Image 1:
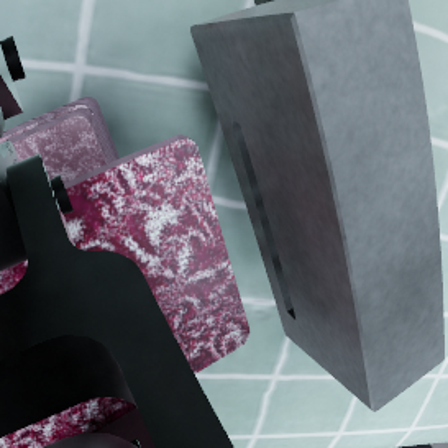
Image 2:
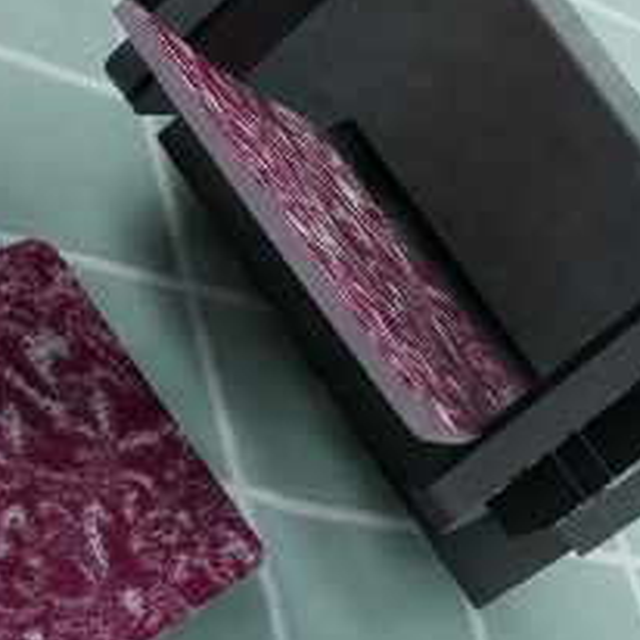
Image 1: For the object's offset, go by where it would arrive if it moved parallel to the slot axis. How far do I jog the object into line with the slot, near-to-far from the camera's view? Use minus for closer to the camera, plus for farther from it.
+1.6 mm

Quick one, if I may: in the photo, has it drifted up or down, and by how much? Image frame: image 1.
Up, 1.8 mm

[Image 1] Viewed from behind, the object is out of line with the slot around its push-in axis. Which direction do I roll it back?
Clockwise

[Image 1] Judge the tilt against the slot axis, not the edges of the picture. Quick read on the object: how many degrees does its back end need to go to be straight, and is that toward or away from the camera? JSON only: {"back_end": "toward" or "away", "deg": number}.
{"back_end": "away", "deg": 11}
